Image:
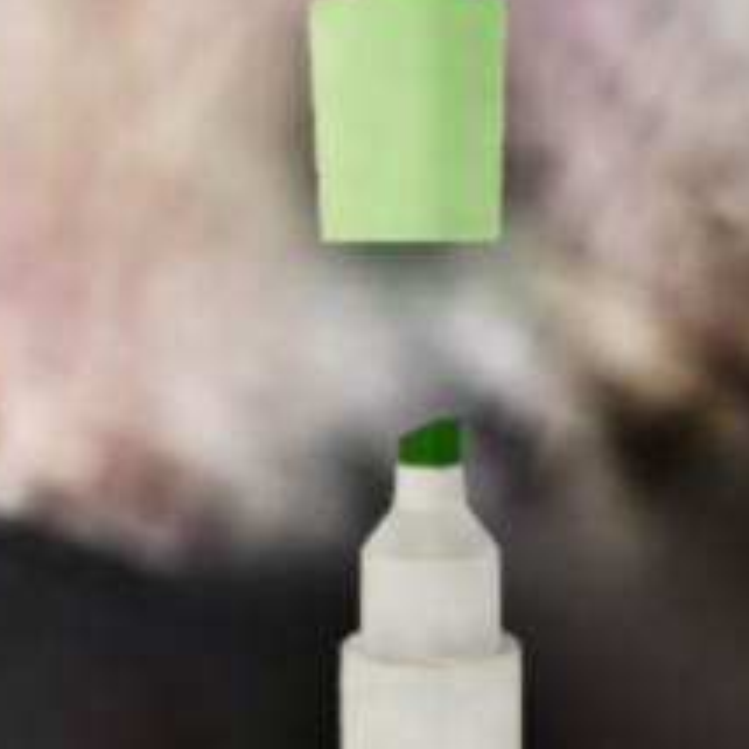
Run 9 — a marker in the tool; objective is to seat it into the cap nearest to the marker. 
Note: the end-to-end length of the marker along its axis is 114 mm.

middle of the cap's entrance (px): [410, 240]
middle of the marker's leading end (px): [433, 417]
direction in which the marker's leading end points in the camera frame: [-0.01, -0.99, -0.15]
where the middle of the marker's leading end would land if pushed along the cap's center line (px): [431, 239]
